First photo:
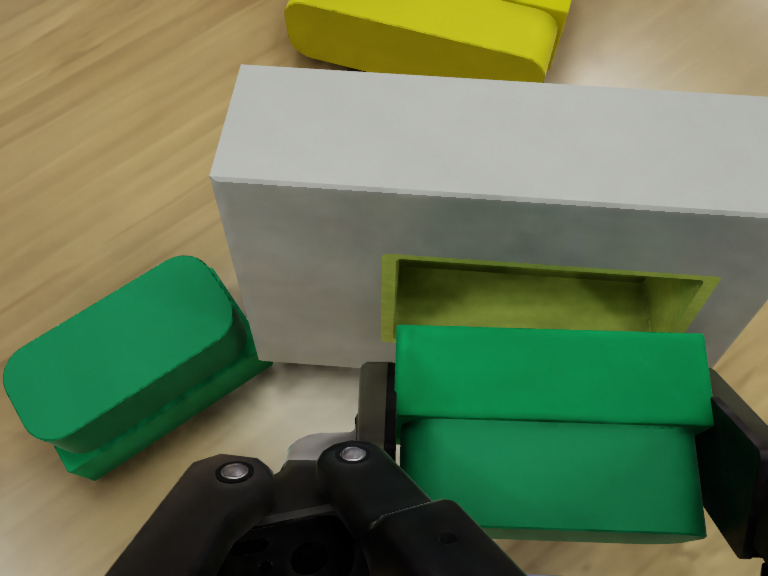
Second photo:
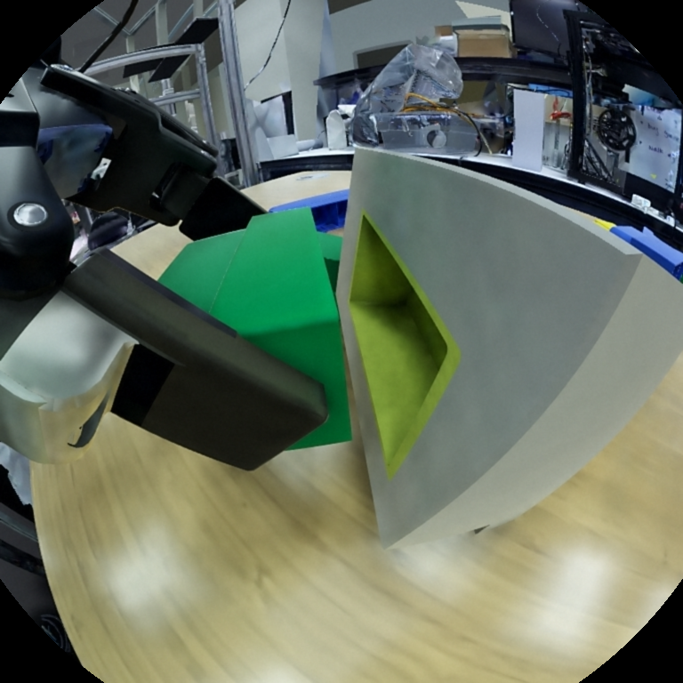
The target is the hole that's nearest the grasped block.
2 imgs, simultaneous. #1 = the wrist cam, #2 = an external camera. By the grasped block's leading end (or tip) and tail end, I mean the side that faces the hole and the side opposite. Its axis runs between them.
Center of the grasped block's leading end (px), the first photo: (536, 351)
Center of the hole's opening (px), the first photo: (534, 312)
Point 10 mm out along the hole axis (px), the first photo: (536, 349)
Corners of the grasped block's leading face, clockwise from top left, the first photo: (396, 323), (705, 333), (655, 375), (395, 367)
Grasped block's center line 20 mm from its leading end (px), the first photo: (540, 441)
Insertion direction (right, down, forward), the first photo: [0.08, -0.83, 0.56]
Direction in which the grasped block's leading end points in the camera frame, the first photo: [0.03, -0.92, 0.38]
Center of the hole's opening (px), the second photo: (375, 314)
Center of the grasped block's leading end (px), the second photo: (325, 295)
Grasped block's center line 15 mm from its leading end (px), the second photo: (265, 305)
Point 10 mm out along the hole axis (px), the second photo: (337, 312)
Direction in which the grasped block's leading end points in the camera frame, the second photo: [0.98, -0.16, 0.06]
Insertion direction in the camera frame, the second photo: [0.99, 0.02, 0.16]
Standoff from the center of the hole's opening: 13.2 mm
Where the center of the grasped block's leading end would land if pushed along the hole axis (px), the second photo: (377, 298)
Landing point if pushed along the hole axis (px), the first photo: (534, 302)

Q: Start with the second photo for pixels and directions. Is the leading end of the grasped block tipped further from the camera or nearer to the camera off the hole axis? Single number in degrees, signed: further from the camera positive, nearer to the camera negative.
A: -4

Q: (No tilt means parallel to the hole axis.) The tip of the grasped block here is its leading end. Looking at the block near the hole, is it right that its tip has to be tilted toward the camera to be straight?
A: No

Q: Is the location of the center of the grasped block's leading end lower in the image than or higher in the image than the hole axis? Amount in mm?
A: 4.2 mm higher

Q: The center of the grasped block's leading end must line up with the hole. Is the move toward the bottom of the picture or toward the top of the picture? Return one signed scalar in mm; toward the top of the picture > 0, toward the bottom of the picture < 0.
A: -4.2

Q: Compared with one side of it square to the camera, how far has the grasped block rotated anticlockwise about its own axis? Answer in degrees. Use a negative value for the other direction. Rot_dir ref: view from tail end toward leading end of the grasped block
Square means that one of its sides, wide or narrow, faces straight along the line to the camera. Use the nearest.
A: -31

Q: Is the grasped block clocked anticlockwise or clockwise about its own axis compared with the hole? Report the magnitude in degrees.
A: 1° anticlockwise

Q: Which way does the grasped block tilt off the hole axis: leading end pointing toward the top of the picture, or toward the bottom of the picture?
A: Up

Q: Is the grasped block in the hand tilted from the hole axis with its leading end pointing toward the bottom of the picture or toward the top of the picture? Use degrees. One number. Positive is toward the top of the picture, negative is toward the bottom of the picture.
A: 11

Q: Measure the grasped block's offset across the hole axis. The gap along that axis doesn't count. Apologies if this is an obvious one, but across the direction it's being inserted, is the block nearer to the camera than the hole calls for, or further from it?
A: nearer

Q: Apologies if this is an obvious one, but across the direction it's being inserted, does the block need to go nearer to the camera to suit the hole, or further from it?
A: further
